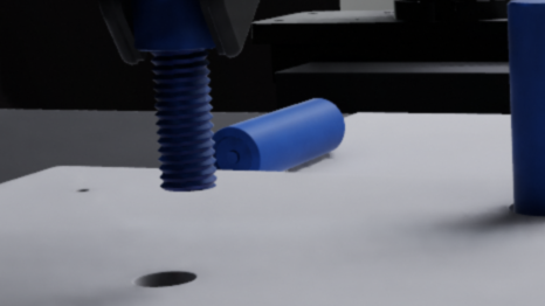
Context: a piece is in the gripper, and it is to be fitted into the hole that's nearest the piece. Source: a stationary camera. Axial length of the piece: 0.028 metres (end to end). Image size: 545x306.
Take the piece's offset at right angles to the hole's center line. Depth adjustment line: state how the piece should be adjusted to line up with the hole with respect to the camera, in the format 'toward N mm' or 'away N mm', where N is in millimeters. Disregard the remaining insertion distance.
away 3 mm
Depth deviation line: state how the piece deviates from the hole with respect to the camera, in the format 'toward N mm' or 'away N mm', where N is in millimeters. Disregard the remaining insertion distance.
toward 3 mm
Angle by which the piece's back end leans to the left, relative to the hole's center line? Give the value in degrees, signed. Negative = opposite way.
-0.5
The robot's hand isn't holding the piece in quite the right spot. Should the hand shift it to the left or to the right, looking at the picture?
It should shift it to the left.
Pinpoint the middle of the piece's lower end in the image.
(189, 187)
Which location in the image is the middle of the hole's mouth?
(164, 278)
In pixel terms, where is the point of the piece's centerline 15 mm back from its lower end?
(181, 83)
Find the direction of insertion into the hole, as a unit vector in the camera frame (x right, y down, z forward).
[0.04, 0.98, 0.21]
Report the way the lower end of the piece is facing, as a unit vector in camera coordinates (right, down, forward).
[0.03, 0.98, 0.20]
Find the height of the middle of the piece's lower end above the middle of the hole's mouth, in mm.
14
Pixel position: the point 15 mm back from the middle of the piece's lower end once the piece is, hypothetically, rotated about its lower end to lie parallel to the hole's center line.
(180, 83)
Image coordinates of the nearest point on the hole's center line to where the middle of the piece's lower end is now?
(157, 185)
